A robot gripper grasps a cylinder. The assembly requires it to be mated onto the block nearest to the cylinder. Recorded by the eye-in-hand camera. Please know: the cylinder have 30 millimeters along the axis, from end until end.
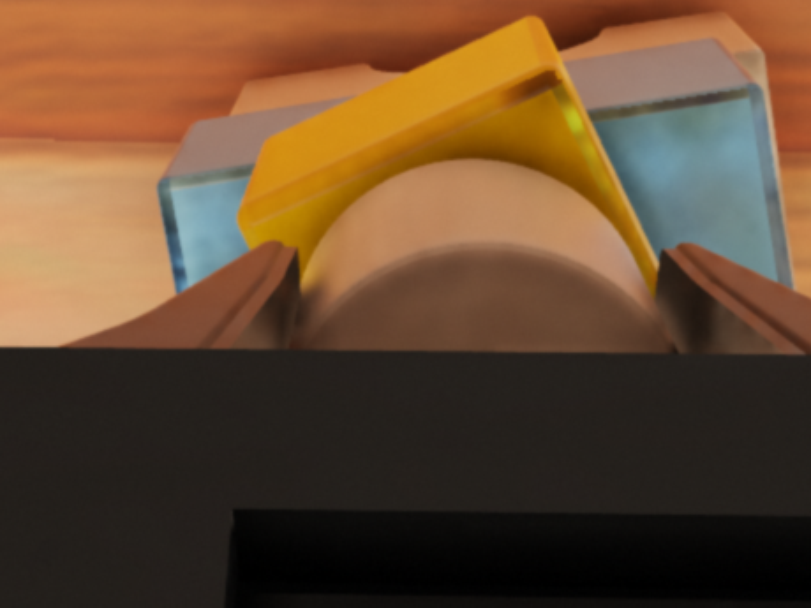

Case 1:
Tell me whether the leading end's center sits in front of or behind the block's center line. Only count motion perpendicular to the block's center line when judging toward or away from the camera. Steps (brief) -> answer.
Leading end at [471, 332], block at [468, 297]
Gap along the axis ≈ 2.1 mm
Pushed straight on, it lands at [471, 324]
Its miss has a component of 27.6 px away from the viewer
Scale that way ≈ 11.77 px/mm
Offset = 27.6 / 11.77 = 2.3 mm
Answer: Behind

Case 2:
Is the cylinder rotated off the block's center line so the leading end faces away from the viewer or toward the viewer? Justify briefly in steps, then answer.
If it were straight, the cylinder would be seen about 18° from end-on
It's seen about 16° from end-on
Its rear end leans 18 - 16 = 2° toward the viewer, so its leading end points away from the viewer
Answer: Away

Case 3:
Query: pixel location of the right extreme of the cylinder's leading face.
[650, 321]

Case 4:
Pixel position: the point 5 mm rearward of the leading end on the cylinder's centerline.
[473, 349]

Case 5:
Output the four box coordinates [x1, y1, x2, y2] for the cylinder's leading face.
[294, 157, 649, 505]

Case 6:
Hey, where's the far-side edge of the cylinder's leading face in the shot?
[484, 506]

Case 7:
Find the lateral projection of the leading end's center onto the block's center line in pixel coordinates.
[469, 304]
